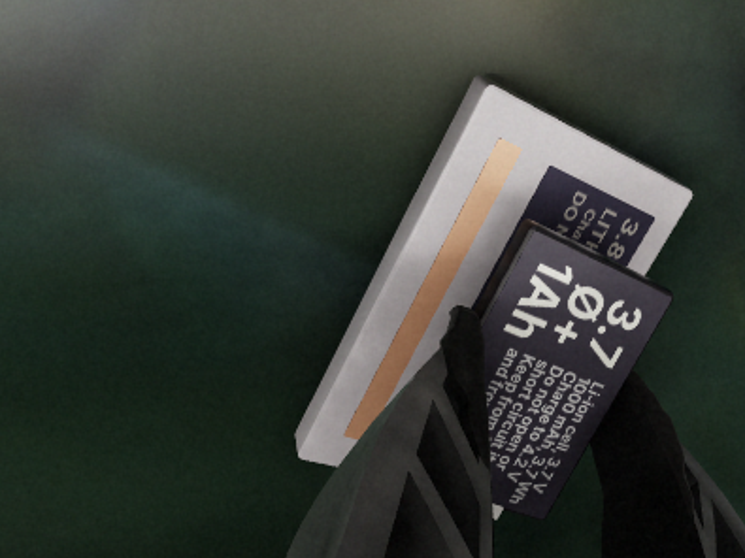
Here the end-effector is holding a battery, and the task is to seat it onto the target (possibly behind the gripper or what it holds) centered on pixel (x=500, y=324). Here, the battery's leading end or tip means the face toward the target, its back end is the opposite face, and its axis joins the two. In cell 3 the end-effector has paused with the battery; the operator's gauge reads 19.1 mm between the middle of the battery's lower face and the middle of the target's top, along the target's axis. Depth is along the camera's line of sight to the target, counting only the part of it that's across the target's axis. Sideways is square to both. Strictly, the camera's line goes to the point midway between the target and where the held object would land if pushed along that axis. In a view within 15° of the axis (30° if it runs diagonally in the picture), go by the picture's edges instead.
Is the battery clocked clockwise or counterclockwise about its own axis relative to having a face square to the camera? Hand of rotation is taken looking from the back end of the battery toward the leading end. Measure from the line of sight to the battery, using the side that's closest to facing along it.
Counterclockwise
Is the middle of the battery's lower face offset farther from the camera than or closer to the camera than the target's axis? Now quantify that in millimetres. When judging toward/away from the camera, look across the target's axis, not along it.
Farther, 0.2 mm
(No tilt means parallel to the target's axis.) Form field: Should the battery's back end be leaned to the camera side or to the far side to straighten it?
The back end should be leaned 7° to the far side.
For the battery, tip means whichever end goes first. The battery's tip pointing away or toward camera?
away
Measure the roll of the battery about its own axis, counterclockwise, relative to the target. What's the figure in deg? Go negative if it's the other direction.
-1
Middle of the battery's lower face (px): (530, 374)
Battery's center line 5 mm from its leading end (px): (538, 386)
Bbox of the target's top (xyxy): [294, 79, 698, 505]
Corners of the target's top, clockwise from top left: (488, 79), (698, 193), (509, 505), (294, 461)
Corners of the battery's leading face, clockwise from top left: (523, 215), (666, 286), (536, 509), (389, 465)
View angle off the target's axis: 34°
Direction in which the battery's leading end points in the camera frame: [-0.33, -0.35, 0.88]
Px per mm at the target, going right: 4.9
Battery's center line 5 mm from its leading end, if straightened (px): (539, 388)
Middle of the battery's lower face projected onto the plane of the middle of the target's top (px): (500, 325)
